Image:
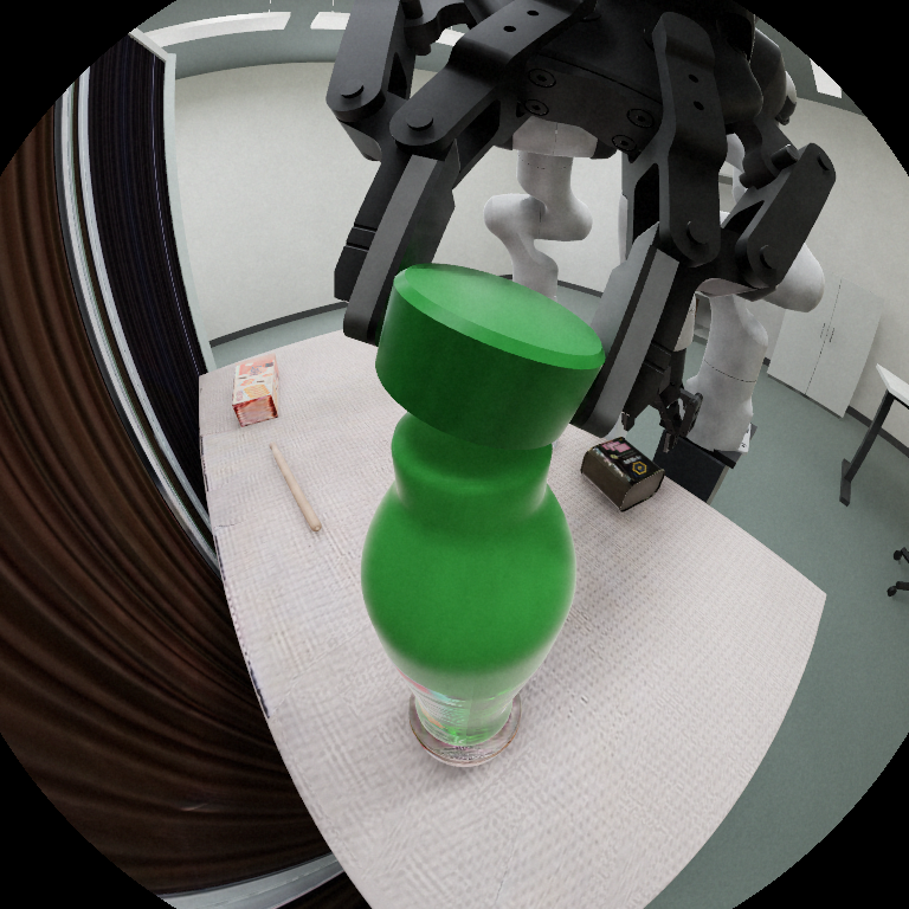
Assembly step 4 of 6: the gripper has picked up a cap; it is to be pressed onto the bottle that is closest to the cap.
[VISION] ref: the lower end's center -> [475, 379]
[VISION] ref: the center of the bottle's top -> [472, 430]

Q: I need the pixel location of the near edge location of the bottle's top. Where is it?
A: [470, 485]
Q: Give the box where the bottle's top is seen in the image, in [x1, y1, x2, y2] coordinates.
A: [392, 392, 551, 484]
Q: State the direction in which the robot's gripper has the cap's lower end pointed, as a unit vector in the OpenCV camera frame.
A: [-0.29, 0.71, 0.64]
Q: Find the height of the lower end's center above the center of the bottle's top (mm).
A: 10.1
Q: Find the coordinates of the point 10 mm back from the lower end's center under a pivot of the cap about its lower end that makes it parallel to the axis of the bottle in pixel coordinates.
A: [476, 332]
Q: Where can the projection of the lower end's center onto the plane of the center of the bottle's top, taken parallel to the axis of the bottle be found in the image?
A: [474, 422]
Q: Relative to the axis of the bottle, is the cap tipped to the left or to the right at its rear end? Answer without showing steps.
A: right
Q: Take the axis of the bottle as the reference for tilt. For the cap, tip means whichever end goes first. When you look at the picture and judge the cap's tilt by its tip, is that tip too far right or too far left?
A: The tip is too far left.
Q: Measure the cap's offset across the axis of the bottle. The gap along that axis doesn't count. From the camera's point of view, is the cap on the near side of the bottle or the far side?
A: The far side.
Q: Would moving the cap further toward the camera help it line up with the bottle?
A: Yes
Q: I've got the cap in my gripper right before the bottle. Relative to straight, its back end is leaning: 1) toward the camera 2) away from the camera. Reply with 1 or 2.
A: 1
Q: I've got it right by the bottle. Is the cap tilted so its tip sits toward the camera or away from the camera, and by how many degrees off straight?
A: Tip away from the camera, 3°
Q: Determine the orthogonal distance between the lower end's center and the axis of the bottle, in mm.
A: 3.0
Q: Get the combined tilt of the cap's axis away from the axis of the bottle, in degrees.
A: 18
